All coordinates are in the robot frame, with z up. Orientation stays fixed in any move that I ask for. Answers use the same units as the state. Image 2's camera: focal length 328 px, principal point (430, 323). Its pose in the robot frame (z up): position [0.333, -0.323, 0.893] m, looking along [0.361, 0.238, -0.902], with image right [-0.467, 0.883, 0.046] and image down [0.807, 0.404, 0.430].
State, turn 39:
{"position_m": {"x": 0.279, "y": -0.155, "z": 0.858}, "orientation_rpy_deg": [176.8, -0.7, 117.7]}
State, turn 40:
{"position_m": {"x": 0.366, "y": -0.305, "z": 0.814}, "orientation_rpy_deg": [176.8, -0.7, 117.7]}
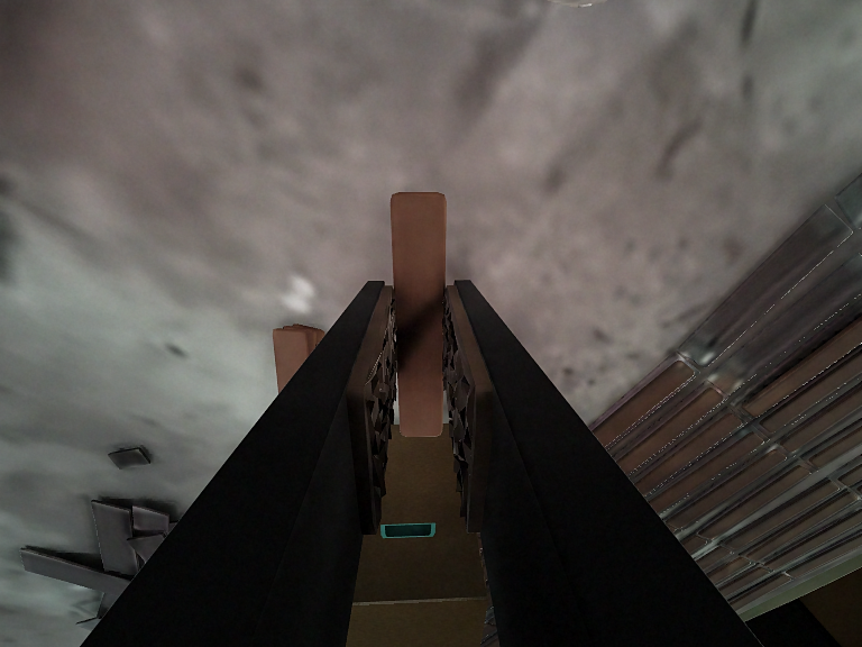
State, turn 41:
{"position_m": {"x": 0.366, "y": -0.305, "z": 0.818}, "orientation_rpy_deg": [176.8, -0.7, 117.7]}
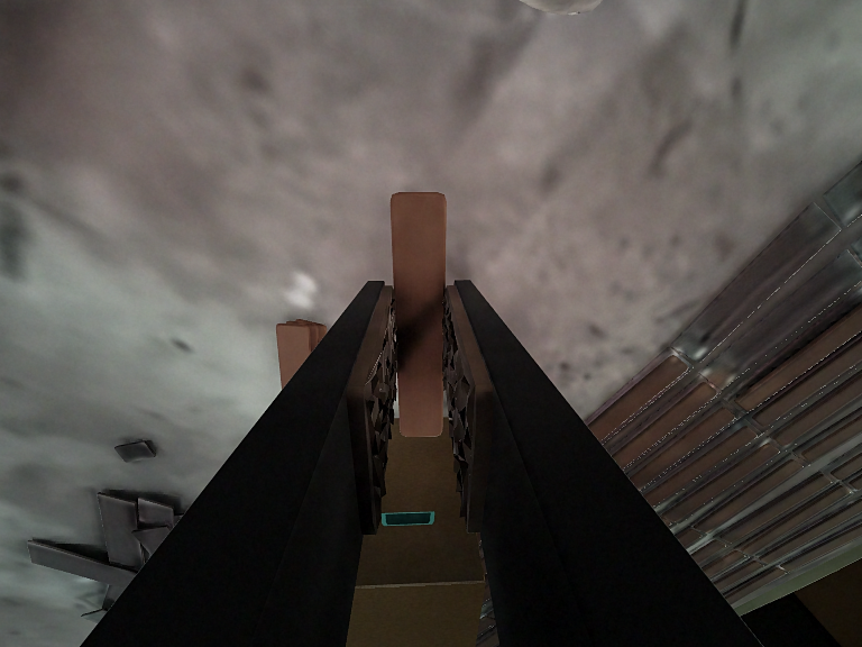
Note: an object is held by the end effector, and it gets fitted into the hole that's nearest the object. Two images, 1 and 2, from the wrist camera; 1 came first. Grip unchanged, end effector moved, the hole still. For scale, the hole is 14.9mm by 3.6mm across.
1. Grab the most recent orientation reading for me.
[176.8, -0.7, 117.7]
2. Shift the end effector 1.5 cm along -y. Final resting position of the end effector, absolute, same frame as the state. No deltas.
{"x": 0.366, "y": -0.320, "z": 0.818}
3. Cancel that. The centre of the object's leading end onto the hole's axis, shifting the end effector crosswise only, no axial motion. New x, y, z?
{"x": 0.368, "y": -0.309, "z": 0.820}
